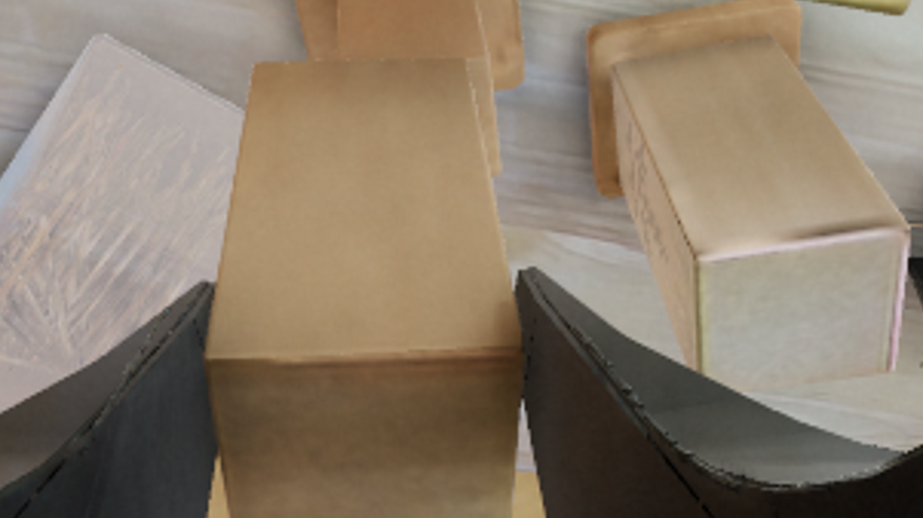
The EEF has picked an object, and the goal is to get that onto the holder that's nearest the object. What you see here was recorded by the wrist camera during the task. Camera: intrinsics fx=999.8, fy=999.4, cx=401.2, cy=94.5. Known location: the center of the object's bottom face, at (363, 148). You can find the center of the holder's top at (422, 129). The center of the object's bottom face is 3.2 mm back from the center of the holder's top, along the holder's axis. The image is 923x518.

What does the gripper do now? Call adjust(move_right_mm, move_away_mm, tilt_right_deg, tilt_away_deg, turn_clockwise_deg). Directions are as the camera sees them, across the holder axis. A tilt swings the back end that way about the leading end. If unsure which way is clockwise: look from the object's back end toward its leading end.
adjust(12.5, -1.5, 0, 1, -8)
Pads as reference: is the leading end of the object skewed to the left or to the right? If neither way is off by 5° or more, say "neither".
neither
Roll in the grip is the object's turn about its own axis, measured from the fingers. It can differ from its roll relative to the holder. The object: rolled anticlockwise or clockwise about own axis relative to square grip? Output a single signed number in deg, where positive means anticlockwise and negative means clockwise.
-1
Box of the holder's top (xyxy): [334, 55, 503, 197]
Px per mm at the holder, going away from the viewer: 3.9
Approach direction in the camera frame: [-0.04, -0.54, 0.84]
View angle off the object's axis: 34°
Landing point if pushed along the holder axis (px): (363, 139)
